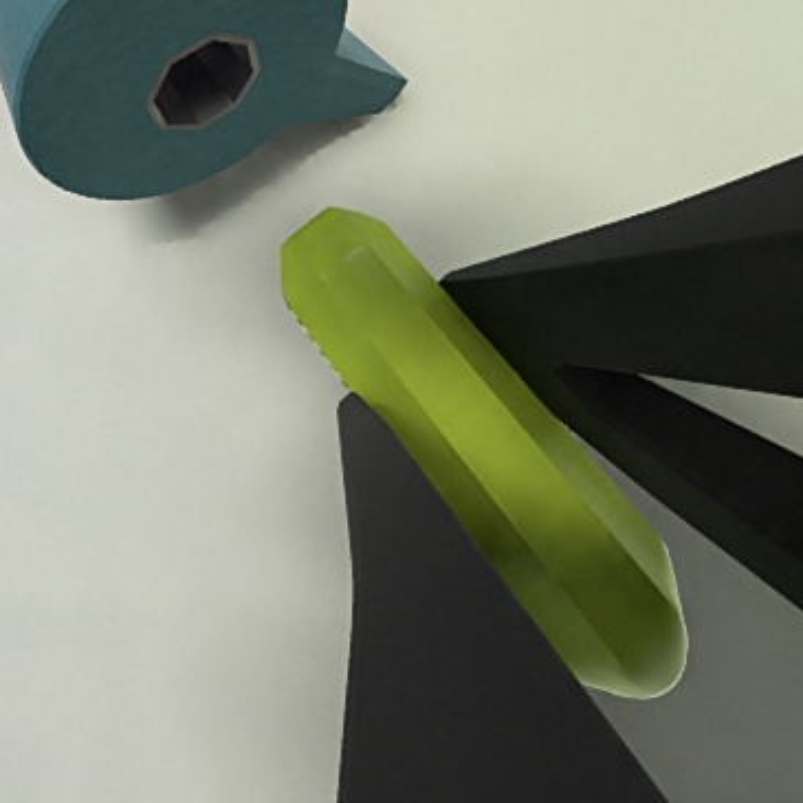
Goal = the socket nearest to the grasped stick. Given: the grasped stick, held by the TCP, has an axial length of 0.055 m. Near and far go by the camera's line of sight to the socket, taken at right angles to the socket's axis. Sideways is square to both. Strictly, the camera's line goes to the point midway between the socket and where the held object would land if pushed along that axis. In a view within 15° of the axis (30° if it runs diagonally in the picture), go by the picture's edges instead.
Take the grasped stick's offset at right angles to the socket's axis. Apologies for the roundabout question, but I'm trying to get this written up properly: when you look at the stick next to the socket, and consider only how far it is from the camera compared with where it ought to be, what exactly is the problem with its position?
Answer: It's too far from the camera

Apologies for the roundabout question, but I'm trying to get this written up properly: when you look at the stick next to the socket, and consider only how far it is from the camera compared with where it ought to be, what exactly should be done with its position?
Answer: Move it closer to the camera

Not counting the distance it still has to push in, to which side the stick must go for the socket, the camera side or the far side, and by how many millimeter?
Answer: To the camera side, 5.0 mm.

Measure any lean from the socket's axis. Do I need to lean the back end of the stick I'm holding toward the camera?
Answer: Yes.

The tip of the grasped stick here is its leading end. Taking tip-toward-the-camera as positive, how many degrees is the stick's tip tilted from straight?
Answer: 15 degrees

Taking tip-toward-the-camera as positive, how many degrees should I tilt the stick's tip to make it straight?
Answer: -15 degrees

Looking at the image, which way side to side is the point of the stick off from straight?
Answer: Left
